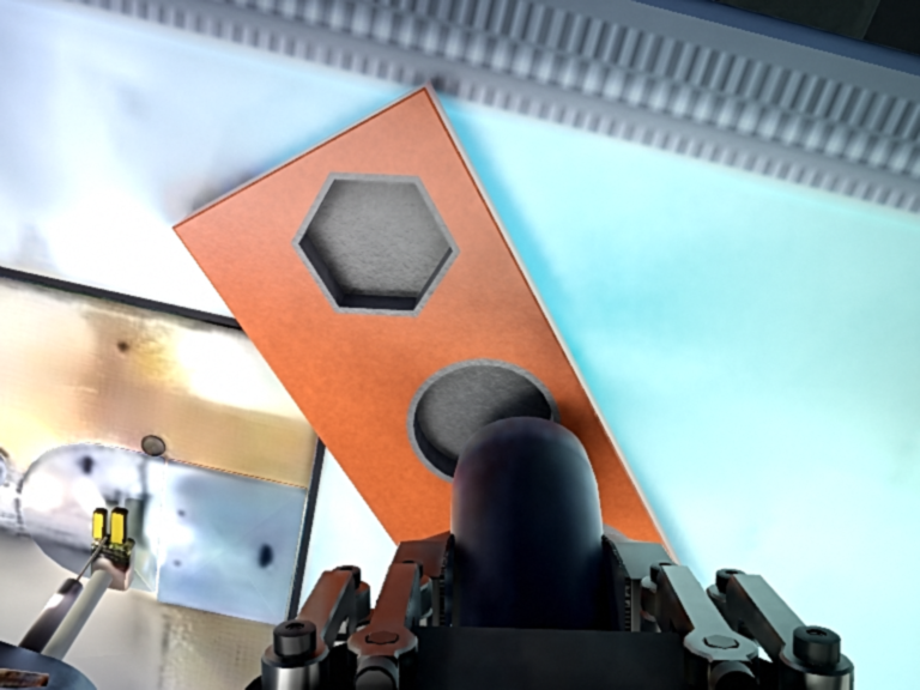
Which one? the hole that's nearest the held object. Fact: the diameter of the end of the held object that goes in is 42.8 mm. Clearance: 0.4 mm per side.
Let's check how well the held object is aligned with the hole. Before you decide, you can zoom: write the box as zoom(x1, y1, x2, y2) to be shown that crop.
zoom(250, 260, 660, 670)
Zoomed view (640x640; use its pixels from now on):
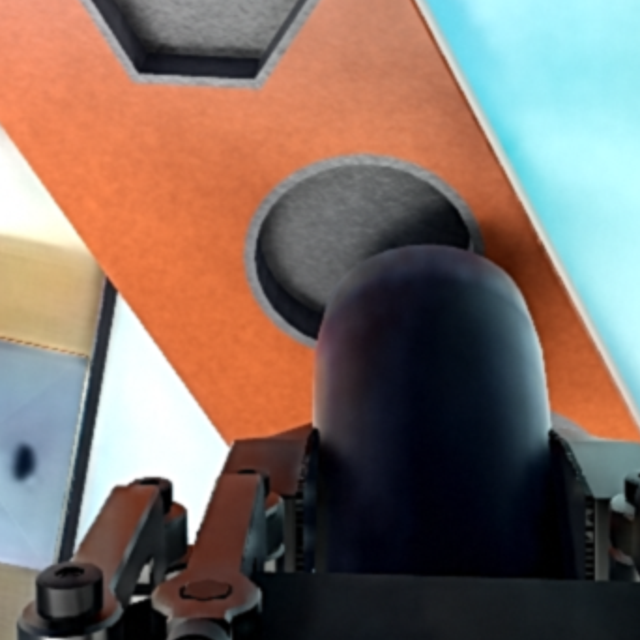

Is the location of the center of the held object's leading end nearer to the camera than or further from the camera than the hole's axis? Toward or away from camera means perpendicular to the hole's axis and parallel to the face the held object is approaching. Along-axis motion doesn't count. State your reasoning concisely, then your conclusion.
Leading end at [425, 317], hole at [363, 261]
Gap along the axis ≈ 2.6 mm
Pushed straight in, it lands at [424, 309]
Its miss has a component of 48.8 px further from the camera
Scale that way ≈ 4.18 px/mm
Offset = 48.8 / 4.18 = 11.7 mm
So: further

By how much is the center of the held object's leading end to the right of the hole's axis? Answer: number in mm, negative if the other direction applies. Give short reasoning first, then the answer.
Leading end at [425, 317], hole at [363, 261]
Gap along the axis ≈ 2.6 mm
Pushed straight in, it lands at [424, 309]
Its miss has a component of 60.6 px to the right
Scale that way ≈ 4.96 px/mm
Offset = 60.6 / 4.96 = 12.2 mm
So: 12.2

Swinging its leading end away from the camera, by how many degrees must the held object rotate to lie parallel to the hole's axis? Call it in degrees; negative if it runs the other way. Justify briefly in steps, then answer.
If it were straight, the held object would be seen about 35° from end-on
It's seen about 43° from end-on
Its tail end leans 43 - 35 = 8° further from the camera, so its leading end points nearer to the camera
So: 8
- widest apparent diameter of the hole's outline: 218 px
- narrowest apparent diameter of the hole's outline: 185 px
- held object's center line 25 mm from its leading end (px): [430, 410]
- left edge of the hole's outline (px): [254, 261]
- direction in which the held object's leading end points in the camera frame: [0.03, -0.57, 0.82]
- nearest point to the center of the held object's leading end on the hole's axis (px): [363, 268]
